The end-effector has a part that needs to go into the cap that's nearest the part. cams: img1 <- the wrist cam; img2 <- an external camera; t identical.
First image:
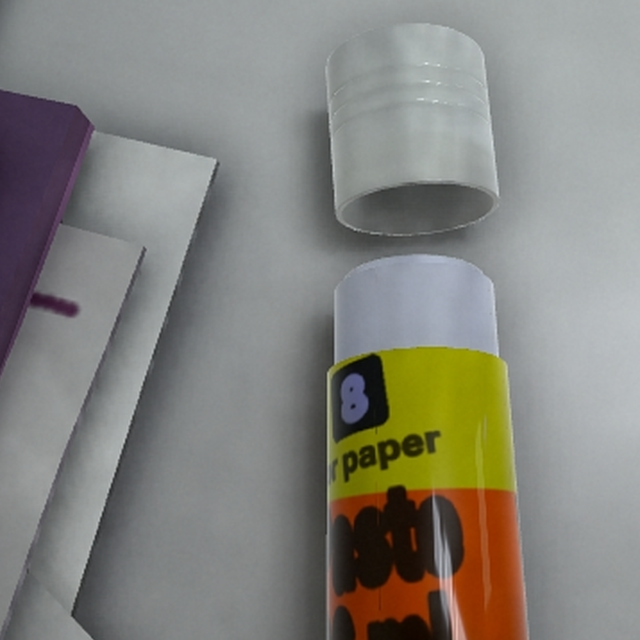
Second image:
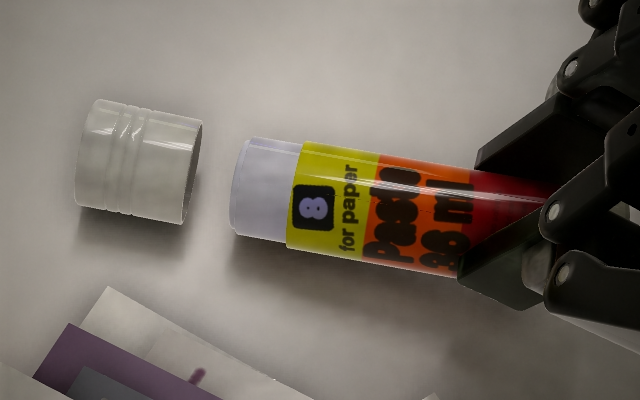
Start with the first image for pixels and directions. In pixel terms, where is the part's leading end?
(413, 280)
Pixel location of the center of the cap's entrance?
(418, 210)
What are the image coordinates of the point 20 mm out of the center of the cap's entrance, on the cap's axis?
(428, 321)
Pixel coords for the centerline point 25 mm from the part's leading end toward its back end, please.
(419, 427)
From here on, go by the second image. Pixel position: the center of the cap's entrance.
(192, 172)
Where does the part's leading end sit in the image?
(238, 184)
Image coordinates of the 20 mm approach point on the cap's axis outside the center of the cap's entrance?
(264, 187)
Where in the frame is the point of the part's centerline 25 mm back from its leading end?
(329, 200)
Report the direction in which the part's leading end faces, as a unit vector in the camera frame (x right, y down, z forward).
[-0.98, -0.17, 0.08]
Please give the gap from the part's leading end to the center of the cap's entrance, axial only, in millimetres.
13.0
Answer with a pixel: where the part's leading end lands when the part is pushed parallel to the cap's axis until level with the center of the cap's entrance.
(191, 174)
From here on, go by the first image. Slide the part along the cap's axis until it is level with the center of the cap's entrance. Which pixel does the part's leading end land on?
(407, 208)
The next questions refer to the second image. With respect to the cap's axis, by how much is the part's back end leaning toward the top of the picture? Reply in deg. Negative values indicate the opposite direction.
1
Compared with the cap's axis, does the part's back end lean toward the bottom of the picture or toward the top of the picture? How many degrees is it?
1 degree up
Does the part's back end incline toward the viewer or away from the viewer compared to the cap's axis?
Toward
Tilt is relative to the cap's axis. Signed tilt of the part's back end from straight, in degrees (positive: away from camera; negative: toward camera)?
-7°
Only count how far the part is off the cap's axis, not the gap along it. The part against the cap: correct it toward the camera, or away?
away
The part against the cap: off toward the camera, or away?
toward the camera
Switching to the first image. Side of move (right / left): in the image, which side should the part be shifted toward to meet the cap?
Right
